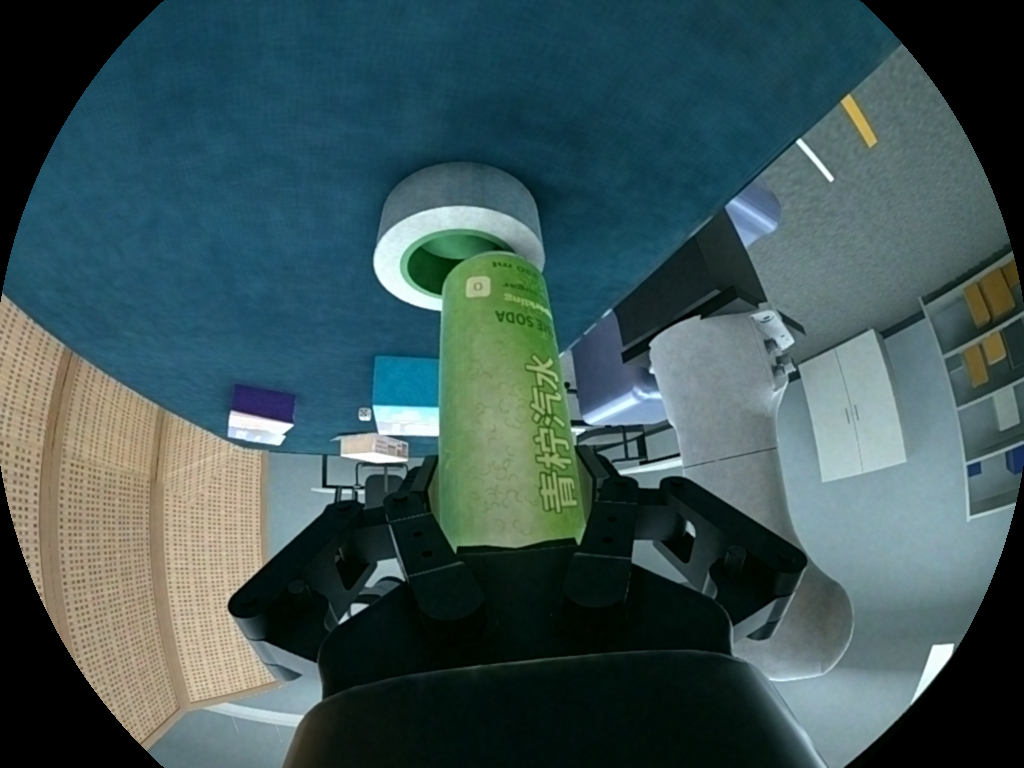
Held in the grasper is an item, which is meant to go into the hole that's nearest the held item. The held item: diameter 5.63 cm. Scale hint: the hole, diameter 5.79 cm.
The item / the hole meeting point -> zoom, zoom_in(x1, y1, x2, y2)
zoom_in(210, 140, 750, 680)
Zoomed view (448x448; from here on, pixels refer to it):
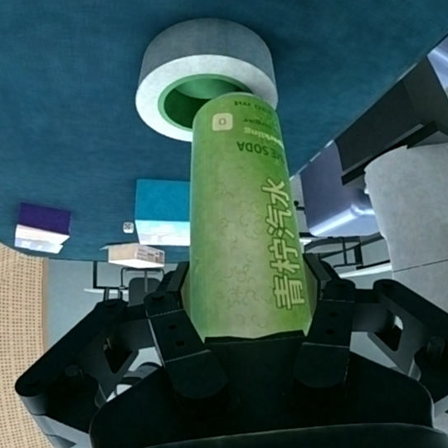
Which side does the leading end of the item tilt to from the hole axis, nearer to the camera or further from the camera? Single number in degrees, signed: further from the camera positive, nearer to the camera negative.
+10
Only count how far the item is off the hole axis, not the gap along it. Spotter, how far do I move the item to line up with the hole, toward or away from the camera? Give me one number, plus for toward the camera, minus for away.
+5 mm
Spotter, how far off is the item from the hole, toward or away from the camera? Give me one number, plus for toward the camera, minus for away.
-5 mm
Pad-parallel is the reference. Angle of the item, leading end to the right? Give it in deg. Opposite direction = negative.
0
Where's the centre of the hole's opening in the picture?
(206, 107)
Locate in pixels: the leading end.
(235, 119)
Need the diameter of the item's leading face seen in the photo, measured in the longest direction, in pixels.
74 px
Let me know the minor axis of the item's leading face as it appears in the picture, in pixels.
52 px
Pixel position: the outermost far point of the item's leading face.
(234, 142)
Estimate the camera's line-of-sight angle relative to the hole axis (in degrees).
53°
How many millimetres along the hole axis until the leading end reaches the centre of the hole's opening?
7 mm
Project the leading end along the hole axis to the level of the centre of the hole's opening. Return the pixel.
(234, 110)
